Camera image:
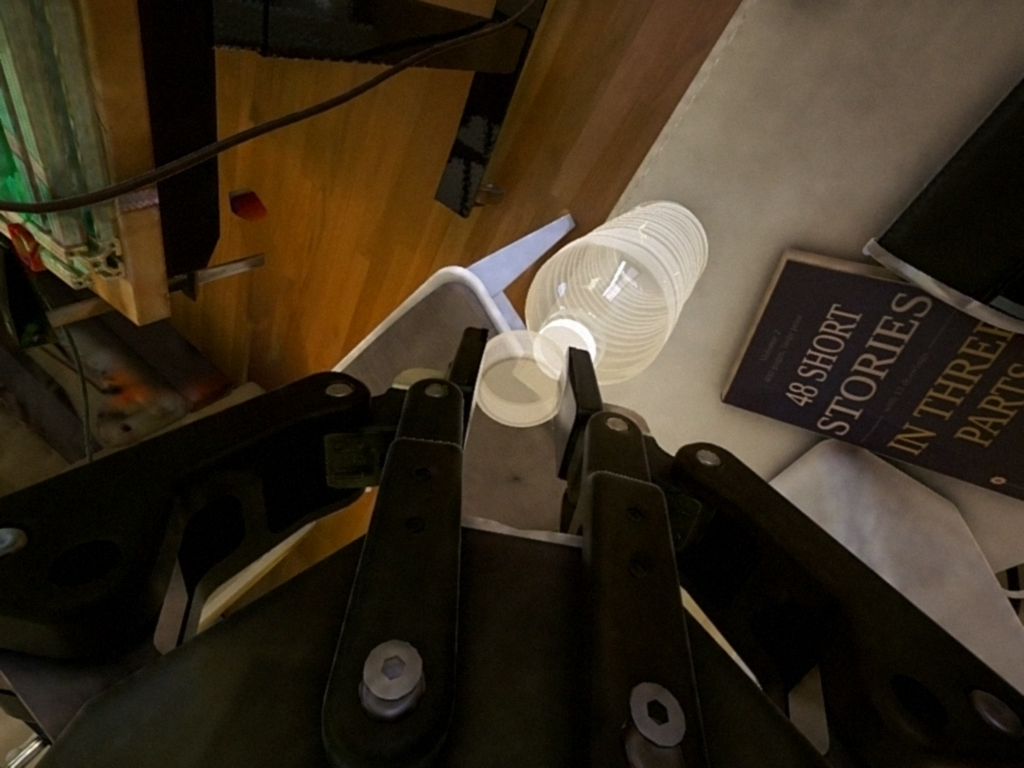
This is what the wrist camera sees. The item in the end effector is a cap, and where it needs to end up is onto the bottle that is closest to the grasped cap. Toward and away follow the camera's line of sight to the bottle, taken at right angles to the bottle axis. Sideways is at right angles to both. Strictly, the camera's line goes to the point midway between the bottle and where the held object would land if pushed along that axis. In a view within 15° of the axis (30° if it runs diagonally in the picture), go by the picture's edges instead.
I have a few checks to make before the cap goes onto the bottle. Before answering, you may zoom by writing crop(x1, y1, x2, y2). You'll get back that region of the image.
crop(470, 260, 650, 440)
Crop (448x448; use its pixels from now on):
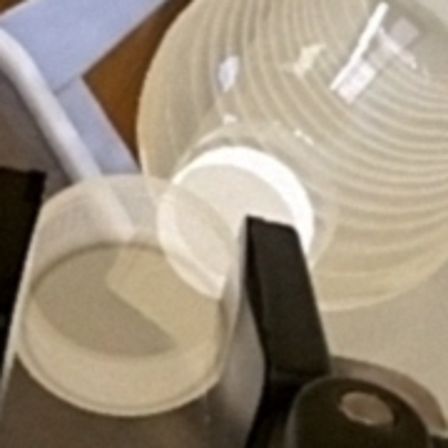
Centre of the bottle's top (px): (226, 234)
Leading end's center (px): (128, 275)
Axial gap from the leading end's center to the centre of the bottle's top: 0.0282 m
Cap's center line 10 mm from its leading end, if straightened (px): (91, 311)
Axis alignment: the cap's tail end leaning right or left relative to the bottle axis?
Right
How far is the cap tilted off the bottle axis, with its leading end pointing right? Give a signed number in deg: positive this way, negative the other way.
-21
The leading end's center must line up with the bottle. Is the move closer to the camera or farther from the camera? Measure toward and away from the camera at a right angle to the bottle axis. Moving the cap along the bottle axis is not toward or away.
Farther
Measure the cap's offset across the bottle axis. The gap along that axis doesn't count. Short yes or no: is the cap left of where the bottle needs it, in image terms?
Yes
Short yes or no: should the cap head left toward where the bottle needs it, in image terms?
No
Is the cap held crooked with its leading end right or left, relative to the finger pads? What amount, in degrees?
0 degrees
